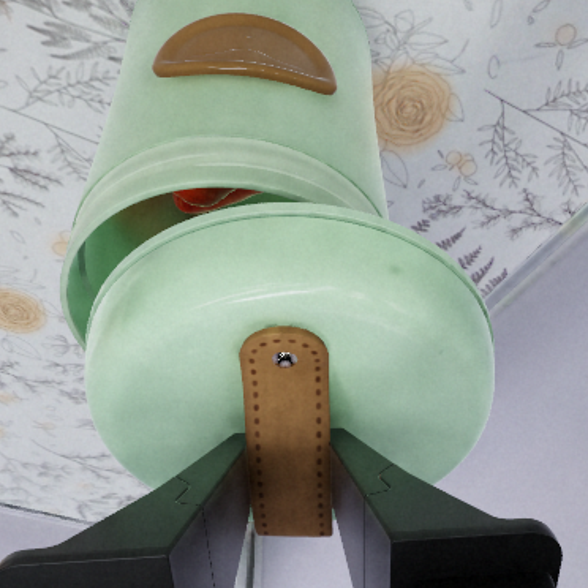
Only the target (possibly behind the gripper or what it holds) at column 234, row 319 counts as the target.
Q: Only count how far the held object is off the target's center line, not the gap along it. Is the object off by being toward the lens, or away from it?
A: Toward the lens, 10.7 mm.
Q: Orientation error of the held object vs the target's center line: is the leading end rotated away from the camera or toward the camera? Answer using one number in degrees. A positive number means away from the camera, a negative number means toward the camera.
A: 1
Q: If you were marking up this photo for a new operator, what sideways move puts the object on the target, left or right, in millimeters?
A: Left, 18.4 mm
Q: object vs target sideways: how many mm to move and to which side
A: 18.4 mm, left
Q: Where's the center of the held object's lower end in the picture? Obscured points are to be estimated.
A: (295, 364)
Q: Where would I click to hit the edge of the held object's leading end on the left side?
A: (90, 356)
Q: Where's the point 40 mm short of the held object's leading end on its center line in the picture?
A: (294, 485)
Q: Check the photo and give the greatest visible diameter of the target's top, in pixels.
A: 340 px
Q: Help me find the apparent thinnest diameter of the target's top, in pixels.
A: 234 px
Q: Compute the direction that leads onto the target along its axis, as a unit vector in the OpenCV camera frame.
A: [-0.06, -0.78, 0.62]
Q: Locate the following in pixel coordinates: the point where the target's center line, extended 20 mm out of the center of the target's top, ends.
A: (231, 368)
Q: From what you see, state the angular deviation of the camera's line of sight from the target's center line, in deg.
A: 47°
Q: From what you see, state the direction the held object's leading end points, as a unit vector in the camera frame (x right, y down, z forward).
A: [-0.05, -0.77, 0.64]
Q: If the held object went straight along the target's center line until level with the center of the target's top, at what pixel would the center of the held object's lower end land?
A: (295, 298)
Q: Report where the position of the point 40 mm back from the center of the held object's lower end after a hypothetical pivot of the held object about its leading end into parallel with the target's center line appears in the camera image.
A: (295, 487)
